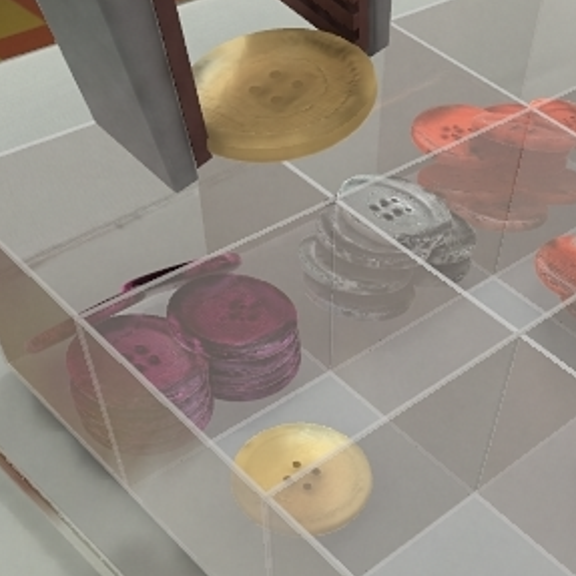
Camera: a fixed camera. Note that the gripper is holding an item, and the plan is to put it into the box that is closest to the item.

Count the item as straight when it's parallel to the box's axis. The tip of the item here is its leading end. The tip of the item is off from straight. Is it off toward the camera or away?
away
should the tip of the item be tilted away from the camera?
no
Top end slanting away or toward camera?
toward
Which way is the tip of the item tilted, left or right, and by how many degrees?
Right, 10 degrees
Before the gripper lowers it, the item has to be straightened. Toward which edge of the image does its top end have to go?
Right
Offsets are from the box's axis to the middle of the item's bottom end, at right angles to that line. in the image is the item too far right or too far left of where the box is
too far left
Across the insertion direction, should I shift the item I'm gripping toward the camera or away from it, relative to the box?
I should shift it toward the camera.
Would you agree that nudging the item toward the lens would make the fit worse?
No
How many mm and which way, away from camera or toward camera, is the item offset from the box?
16.1 mm away from the camera.
